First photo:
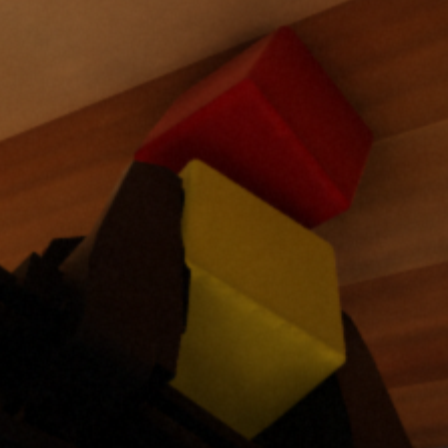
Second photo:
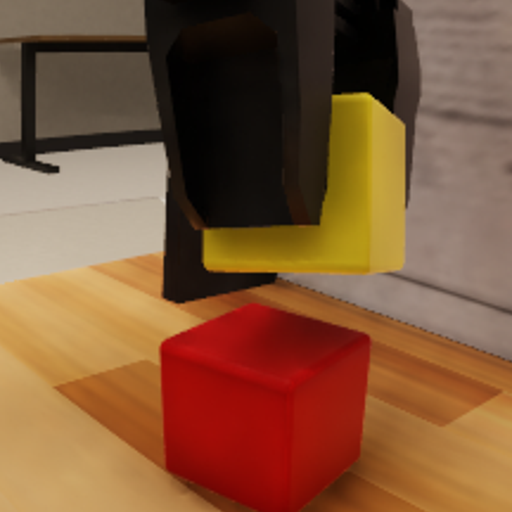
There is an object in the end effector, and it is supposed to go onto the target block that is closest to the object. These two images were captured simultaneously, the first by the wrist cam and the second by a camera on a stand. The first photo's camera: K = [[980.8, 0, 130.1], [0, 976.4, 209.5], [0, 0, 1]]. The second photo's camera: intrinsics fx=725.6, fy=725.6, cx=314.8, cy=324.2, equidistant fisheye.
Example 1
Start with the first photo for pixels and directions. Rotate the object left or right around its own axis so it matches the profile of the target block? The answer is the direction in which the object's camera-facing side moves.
right
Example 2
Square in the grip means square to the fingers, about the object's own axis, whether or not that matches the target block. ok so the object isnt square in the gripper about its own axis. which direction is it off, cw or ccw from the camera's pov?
ccw
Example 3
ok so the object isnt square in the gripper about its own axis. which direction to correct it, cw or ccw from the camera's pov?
cw
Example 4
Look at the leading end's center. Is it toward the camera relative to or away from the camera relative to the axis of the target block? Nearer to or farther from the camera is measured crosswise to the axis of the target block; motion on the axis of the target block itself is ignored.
away
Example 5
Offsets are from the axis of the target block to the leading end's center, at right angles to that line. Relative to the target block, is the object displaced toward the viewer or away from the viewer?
Away from the viewer
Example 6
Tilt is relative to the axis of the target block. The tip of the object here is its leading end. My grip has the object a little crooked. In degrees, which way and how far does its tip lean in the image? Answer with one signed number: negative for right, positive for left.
14°
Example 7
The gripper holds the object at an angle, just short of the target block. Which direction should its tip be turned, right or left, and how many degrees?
Right, 14 degrees
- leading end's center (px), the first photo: x=213, y=254
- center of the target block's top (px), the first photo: x=236, y=184
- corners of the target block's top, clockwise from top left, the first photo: x=127, y=159, x=247, y=80, x=352, y=211, x=226, y=275
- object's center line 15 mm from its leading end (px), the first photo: x=210, y=310
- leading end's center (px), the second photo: x=310, y=270
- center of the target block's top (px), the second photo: x=268, y=335
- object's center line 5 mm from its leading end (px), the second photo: x=310, y=243
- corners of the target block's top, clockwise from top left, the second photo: x=156, y=339, x=252, y=299, x=375, y=332, x=290, y=384
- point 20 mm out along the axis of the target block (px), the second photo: x=273, y=231
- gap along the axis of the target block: 12.6 mm
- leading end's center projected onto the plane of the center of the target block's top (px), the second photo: x=306, y=334
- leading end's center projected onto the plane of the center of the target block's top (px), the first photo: x=232, y=217
